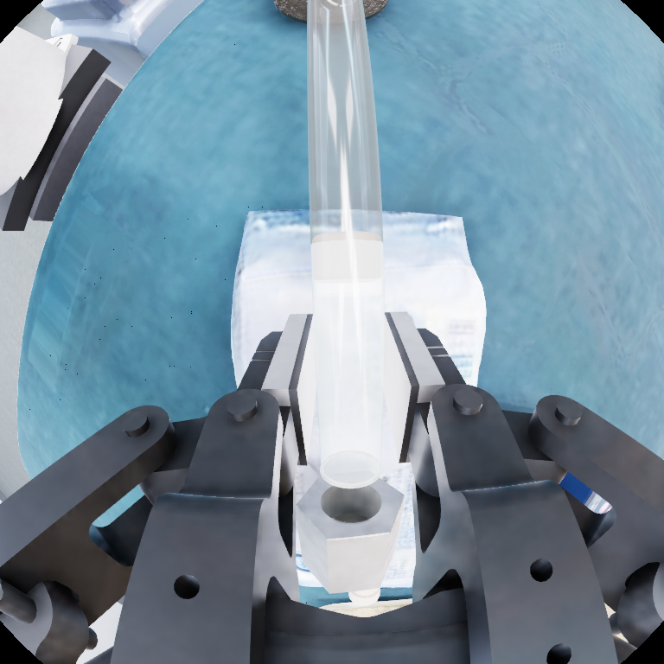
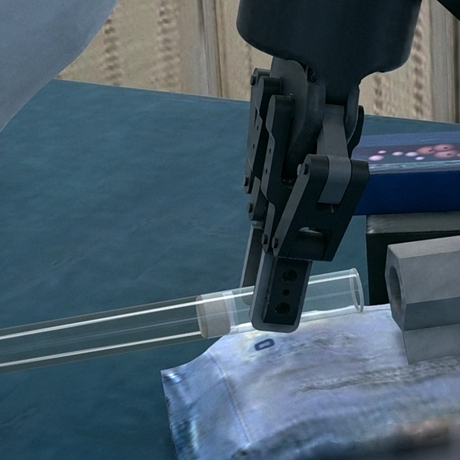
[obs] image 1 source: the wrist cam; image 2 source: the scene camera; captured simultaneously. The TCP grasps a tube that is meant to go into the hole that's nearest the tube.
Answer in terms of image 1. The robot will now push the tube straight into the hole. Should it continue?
Not yet. Move the tube 0.21 cm further from the camera. Then push it straight in.
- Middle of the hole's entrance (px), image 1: (351, 501)
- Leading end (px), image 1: (350, 469)
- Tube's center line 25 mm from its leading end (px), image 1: (350, 403)
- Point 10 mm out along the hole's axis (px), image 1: (351, 481)
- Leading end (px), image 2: (358, 290)
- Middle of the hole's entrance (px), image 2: (395, 289)
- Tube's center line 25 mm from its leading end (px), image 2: (304, 299)
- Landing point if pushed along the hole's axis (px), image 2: (395, 285)
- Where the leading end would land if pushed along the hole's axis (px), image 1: (350, 504)
